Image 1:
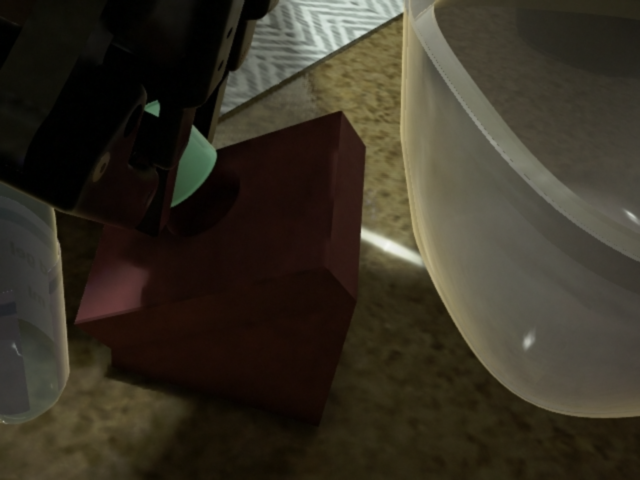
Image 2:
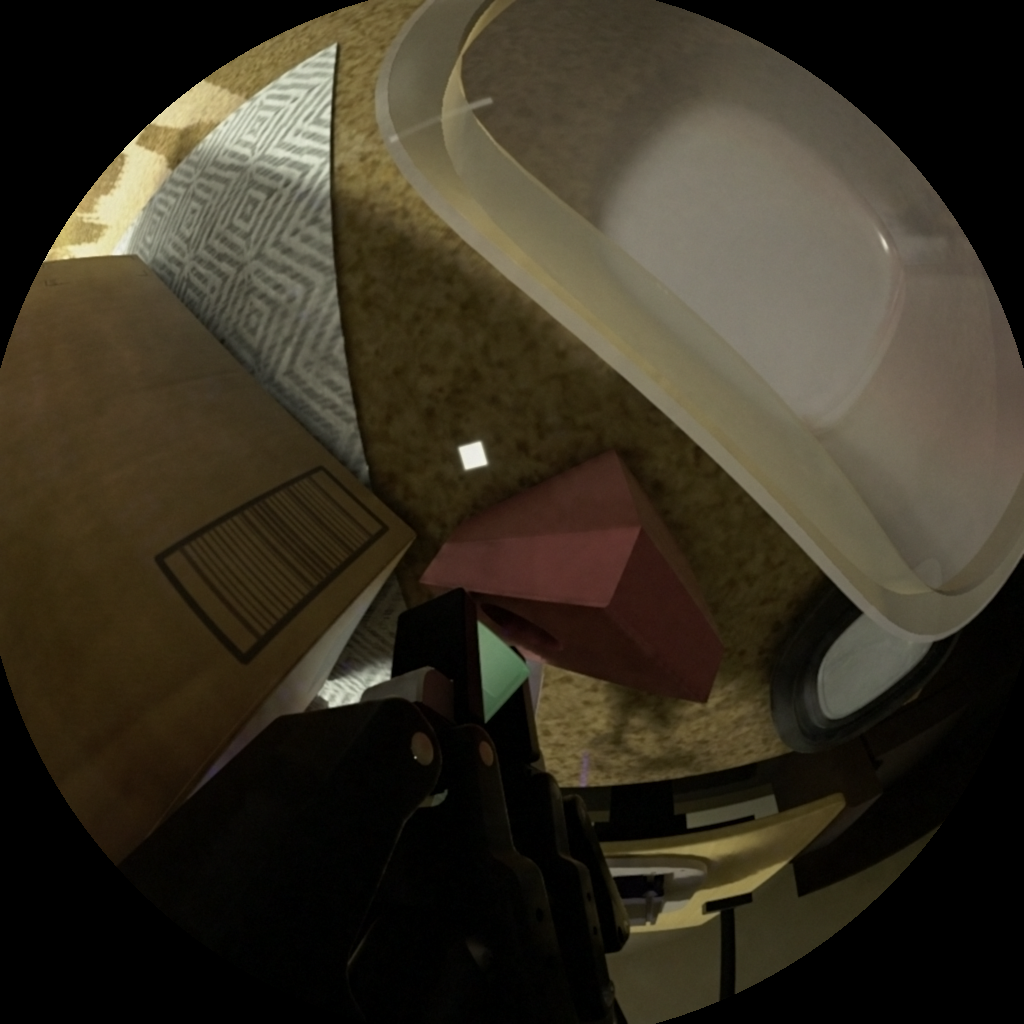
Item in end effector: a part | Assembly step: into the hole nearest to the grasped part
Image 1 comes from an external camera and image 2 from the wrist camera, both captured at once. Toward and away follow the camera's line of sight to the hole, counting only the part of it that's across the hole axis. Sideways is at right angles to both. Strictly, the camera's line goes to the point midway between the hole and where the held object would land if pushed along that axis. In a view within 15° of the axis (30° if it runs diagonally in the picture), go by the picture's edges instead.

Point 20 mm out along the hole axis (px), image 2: [485, 689]

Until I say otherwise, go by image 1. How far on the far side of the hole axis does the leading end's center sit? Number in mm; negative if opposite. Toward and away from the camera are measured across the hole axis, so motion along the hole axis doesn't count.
3

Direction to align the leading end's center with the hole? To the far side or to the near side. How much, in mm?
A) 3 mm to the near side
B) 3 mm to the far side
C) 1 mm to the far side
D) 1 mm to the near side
A
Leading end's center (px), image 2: [498, 643]

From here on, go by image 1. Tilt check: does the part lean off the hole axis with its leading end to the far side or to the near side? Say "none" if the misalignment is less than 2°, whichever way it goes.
Near side
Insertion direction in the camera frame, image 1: [0.46, 0.54, 0.70]
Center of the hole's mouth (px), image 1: [201, 199]

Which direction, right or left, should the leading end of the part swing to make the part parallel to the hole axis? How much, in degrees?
0°
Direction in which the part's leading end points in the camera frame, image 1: [0.57, 0.63, 0.53]
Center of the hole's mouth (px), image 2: [520, 628]
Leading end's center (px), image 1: [185, 178]
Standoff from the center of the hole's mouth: 7 mm
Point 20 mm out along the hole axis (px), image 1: [160, 157]
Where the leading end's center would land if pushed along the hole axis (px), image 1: [199, 192]
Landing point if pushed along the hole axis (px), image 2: [510, 622]
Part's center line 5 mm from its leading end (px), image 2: [485, 656]

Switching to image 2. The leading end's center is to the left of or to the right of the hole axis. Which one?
Left

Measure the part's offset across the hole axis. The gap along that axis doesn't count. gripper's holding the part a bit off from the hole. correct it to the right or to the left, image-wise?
to the right
